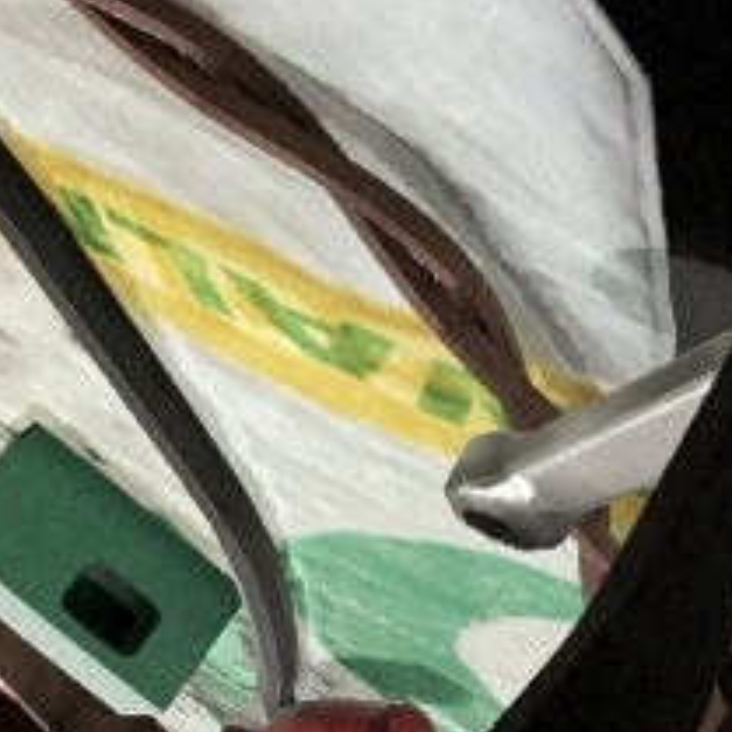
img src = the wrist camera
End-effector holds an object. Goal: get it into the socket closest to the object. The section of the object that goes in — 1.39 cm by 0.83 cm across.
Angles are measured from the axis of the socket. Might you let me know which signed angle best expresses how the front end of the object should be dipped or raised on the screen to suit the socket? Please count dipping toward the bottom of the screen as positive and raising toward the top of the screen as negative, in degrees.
-5.7°
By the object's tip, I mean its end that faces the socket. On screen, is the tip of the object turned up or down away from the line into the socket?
down
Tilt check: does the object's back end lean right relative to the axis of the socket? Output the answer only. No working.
yes
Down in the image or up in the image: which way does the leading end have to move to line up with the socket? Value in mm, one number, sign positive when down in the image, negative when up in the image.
0
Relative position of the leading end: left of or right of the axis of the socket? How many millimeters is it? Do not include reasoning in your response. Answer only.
0 mm
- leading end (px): (483, 506)
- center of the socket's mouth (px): (111, 609)
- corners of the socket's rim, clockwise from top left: (93, 553), (166, 613), (129, 664), (54, 604)
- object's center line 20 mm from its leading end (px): (575, 465)
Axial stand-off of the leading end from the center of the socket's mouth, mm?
Hard to tell from nearly end-on: about 183 to 224 mm. A side view would help.
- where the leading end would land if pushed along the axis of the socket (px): (108, 610)
